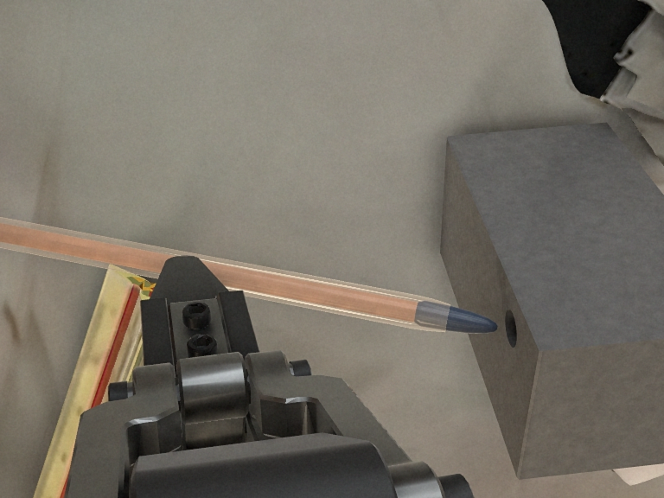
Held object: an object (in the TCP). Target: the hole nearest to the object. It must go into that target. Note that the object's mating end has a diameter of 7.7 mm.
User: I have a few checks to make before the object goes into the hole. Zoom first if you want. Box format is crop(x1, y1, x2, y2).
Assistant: crop(360, 240, 570, 450)
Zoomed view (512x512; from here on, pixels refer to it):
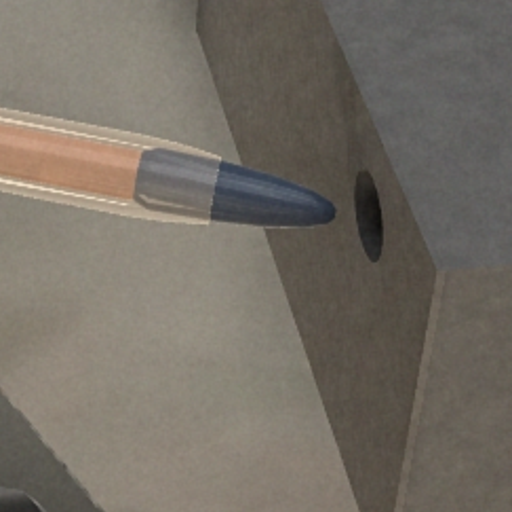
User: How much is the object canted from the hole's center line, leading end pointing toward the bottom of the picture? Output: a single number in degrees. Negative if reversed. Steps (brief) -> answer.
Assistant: Leading end at (335, 213)
20 mm back along its center line: (121, 172)
If it were straight, that would be at (121, 235)
The difference has a component of 63.0 px toward the top of the picture
At about 10.87 px/mm, that's 63.0 / 10.87 = 5.8 mm
Its rear end leans asin(5.8 / 20) = 17° that way, so its leading end points toward the bottom of the picture
Final answer: 17
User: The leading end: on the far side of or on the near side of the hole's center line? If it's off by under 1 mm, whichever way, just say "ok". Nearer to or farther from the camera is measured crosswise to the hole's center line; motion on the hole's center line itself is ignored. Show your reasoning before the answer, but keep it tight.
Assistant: Leading end at (335, 213), hole at (368, 215)
Gap along the axis ≈ 2.2 mm
Pushed straight in, it lands at (359, 211)
Its miss has a component of 8.9 px to the far side
Scale that way ≈ 2.96 px/mm
Offset = 8.9 / 2.96 = 3.0 mm
Final answer: Far side
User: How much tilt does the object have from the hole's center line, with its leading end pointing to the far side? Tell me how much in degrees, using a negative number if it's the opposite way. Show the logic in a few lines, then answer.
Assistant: If it were straight, the object would be seen about 75° from end-on
It's seen about 88° from end-on
Its rear end leans 88 - 75 = 13° to the far side, so its leading end points to the near side
Final answer: -13
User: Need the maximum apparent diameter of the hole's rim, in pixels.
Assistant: 96 px
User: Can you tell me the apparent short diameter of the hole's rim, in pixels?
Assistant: 26 px
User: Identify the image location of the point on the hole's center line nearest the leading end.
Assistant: (344, 217)
